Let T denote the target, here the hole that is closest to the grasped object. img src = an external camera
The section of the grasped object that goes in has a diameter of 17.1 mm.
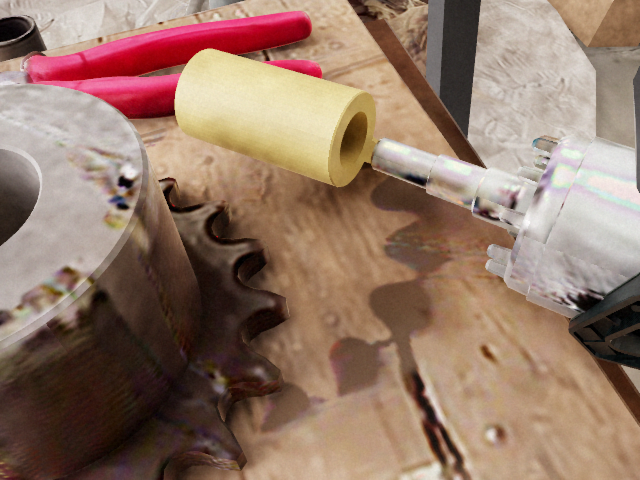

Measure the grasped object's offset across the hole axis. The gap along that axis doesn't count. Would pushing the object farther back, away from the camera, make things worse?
Yes
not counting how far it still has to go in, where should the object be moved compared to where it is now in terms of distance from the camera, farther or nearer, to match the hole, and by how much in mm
nearer, 8.9 mm
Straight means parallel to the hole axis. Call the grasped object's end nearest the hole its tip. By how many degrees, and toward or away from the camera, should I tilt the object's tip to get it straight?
3 degrees, away from the camera.
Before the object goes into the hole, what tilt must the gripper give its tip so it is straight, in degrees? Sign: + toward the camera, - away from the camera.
-3°
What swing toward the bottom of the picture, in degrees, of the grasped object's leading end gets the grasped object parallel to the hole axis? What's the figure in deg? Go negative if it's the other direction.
+3
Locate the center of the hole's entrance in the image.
x=354, y=140
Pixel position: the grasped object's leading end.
x=377, y=152
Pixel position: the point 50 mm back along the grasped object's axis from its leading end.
x=519, y=204
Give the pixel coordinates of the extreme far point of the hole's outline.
x=364, y=143
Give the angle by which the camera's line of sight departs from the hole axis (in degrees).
68 deg
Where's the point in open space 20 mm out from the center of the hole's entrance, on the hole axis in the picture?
x=409, y=157
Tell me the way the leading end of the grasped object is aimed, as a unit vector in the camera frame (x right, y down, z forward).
[-0.87, -0.37, 0.33]
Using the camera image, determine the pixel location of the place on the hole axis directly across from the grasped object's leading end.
x=369, y=145
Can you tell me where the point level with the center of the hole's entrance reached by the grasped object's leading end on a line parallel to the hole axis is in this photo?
x=362, y=147
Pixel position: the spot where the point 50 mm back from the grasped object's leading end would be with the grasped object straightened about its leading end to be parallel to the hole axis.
x=521, y=197
